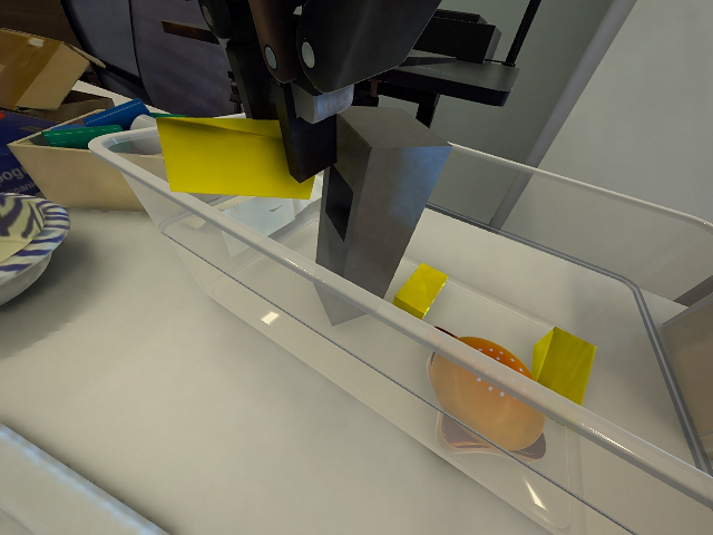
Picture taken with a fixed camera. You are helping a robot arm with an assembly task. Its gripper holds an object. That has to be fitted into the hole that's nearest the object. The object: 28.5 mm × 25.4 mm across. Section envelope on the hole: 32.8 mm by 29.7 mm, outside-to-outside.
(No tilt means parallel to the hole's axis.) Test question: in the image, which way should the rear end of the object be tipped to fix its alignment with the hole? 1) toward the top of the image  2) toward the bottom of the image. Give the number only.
2
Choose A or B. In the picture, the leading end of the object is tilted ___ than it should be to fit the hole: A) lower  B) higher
A
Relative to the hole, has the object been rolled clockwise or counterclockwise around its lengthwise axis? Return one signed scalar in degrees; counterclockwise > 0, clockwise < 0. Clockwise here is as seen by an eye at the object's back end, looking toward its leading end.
-3
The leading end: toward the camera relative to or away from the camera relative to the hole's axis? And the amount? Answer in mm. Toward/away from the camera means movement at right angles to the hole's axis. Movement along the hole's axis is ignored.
Toward, 1 mm
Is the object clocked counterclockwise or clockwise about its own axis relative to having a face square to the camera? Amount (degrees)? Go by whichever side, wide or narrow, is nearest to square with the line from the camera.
Clockwise, 28°
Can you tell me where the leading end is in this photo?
(309, 160)
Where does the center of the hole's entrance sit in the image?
(337, 203)
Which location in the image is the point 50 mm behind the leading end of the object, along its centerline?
(189, 144)
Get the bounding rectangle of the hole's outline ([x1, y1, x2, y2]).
[325, 161, 354, 243]
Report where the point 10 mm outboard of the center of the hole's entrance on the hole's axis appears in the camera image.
(320, 205)
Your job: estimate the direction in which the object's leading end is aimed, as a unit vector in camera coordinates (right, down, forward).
[0.88, -0.07, 0.48]
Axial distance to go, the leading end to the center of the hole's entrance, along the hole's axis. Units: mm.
13 mm
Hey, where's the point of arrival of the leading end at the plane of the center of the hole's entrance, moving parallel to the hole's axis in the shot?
(334, 159)
